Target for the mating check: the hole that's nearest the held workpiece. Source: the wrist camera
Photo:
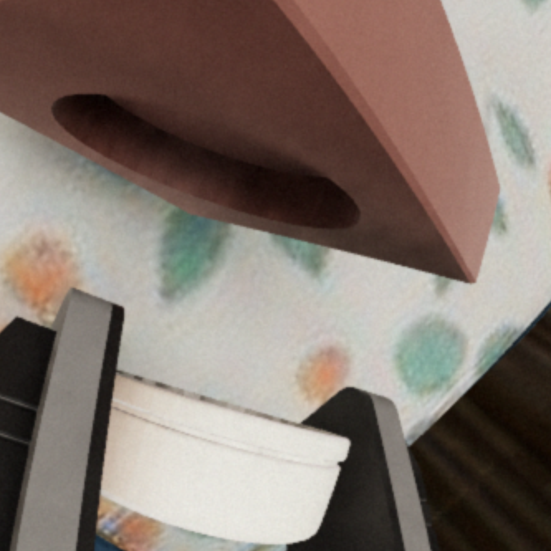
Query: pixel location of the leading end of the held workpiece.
[218, 402]

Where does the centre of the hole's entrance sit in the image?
[203, 170]

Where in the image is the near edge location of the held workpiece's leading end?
[230, 409]

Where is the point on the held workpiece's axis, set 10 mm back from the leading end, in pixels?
[198, 470]

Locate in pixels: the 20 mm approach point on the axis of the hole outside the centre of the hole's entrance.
[151, 313]

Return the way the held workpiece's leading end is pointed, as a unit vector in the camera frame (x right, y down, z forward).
[0.28, -0.94, 0.21]

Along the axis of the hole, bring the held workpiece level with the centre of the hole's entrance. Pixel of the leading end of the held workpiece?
[287, 206]

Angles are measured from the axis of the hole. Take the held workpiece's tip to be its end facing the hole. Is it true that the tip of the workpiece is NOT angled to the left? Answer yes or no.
no

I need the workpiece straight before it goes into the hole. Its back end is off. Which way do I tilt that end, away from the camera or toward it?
Away from the camera.

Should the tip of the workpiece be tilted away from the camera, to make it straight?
No

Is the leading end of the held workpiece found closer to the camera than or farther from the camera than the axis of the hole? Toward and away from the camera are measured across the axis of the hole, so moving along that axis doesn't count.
Farther

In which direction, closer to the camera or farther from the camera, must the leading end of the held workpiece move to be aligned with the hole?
Closer
